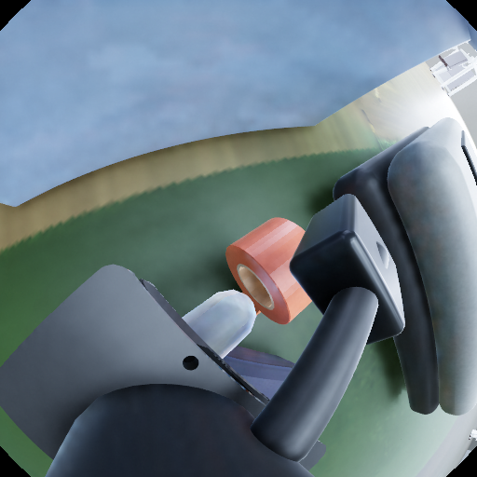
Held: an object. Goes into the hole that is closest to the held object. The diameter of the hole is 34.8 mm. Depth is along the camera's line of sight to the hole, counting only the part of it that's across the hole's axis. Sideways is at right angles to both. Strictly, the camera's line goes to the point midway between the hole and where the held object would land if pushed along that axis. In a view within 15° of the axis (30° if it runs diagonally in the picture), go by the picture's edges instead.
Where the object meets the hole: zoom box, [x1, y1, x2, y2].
[150, 200, 290, 340]
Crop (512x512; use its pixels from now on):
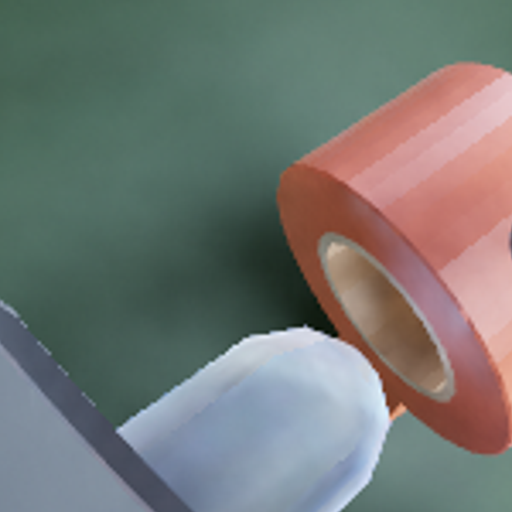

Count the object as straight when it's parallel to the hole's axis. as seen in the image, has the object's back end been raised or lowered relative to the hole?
it's been lowered.

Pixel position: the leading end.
(361, 363)

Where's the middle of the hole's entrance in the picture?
(383, 319)

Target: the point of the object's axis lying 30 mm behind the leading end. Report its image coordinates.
(235, 468)

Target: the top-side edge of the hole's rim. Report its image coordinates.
(328, 247)

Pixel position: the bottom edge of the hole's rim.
(439, 391)

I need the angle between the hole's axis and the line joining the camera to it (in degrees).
73°

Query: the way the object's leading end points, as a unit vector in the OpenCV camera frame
[0.75, -0.55, 0.37]

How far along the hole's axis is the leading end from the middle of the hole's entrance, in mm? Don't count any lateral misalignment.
9.5 mm

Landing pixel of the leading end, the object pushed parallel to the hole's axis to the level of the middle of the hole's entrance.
(400, 333)

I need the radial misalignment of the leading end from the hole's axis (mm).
4.9 mm
